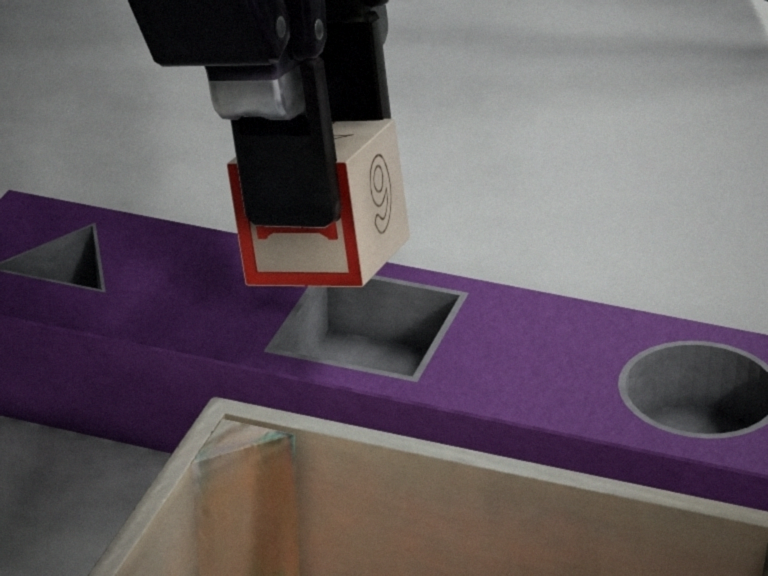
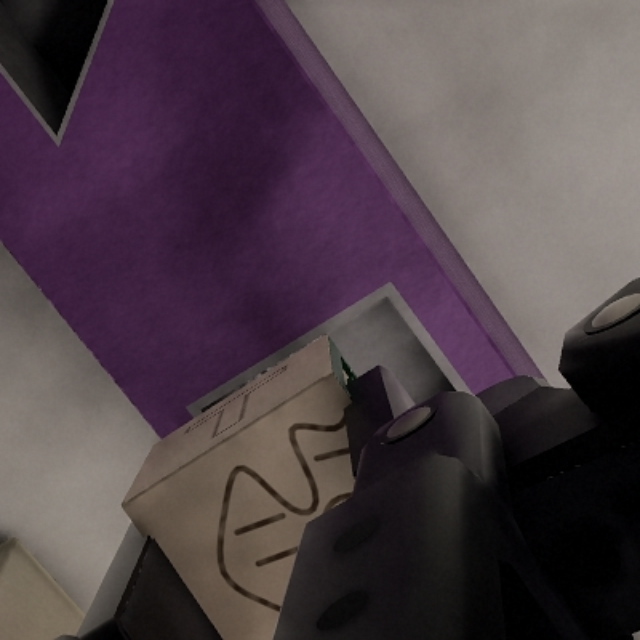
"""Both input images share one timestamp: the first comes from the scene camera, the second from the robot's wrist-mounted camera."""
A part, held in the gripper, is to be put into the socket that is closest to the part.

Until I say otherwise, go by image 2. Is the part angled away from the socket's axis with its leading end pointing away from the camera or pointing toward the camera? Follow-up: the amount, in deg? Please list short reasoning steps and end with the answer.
Leading end at [295, 471]
20 mm back along its center line: [292, 517]
If it were straight, that would be at [289, 553]
The difference has a component of 33.3 px toward the camera
At about 6.7 px/mm, that's 33.3 / 6.7 = 5.0 mm
Its back end leans asin(5.0 / 20) = 14° that way, so its leading end points away from the camera
Answer: 14° away
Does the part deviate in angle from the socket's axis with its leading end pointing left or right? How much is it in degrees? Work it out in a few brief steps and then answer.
Leading end at [295, 471]
20 mm back along its center line: [292, 517]
If it were straight, that would be at [289, 553]
The difference has a component of 2.2 px right
At about 7.97 px/mm, that's 2.2 / 7.97 = 0.3 mm
Its back end leans asin(0.3 / 20) = 1° that way, so its leading end points left
Answer: 1° left
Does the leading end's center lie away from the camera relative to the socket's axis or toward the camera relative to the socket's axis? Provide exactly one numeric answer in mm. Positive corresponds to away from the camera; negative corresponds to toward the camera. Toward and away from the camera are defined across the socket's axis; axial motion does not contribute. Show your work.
Image 2: leading end at [295, 471], socket at [352, 435]
Image 1: leading end at [329, 261], socket at [368, 321]
Let g be the gap along the axis, d the offset away from image 2's camera, and s the offset to the right in image 2
s ≈ -8.3 mm
In image 2 it looks 5.2 mm out along the axis: 0.48 g + 0.87 d + 0.04 s = 5.2
In image 1 it looks 13.9 mm out along the axis: 0.82 g - 0.47 d + 0.32 s = 13.9
Solving: g = 18.1 mm, d = -3.6 mm
Answer: -3.6
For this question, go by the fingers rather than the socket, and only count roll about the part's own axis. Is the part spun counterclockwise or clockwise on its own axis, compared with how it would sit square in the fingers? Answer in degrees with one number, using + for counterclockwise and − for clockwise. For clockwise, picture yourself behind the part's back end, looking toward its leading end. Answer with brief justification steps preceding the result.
Across its leading end, its midline runs from [209, 525] to [385, 416]
Square in the fingers, that would run from [210, 526] to [384, 415]
So it's rolled about 1° clockwise
Answer: -1
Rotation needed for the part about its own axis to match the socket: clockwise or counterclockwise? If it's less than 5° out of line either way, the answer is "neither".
neither
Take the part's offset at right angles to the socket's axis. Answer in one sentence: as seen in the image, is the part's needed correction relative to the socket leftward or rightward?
Its needed correction is rightward.
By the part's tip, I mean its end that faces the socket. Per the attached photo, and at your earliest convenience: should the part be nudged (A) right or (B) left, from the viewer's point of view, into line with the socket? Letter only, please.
A
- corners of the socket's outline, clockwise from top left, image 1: [327, 269], [460, 295], [412, 377], [273, 348]
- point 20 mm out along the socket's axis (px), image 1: [367, 250]
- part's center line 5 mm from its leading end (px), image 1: [326, 241]
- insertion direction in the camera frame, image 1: [0.00, 0.83, 0.55]
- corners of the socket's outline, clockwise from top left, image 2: [200, 409], [388, 294], [508, 462], [320, 561]
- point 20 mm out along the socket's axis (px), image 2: [353, 504]
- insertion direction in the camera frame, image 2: [0.15, -0.39, 0.91]
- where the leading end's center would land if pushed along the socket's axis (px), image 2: [300, 413]
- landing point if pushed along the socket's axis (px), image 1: [330, 325]
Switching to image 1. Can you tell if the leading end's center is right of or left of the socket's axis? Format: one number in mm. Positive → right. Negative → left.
-8.9
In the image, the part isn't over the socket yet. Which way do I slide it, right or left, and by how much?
Right, 8.9 mm
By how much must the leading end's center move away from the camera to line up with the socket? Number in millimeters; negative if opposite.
1.6
